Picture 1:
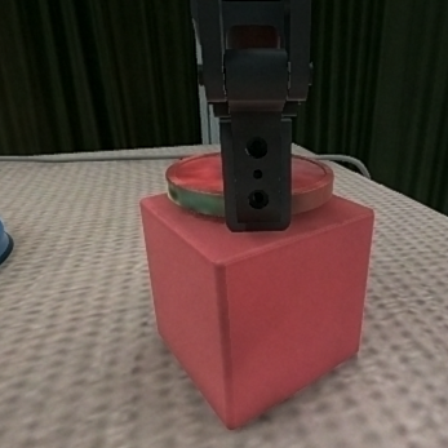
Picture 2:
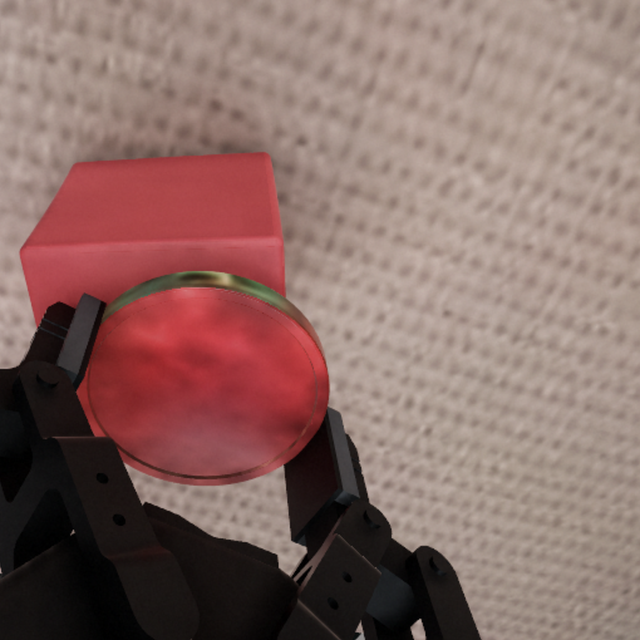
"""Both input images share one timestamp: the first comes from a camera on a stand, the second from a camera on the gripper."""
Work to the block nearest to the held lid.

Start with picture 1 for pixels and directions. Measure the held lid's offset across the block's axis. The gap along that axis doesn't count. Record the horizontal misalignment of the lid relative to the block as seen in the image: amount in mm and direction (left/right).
0.6 mm left

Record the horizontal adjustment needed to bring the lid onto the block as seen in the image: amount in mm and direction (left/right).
0.6 mm right

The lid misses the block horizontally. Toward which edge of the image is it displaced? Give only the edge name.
left

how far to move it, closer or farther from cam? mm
closer, 12.8 mm

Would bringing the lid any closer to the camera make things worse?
No

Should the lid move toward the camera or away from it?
toward
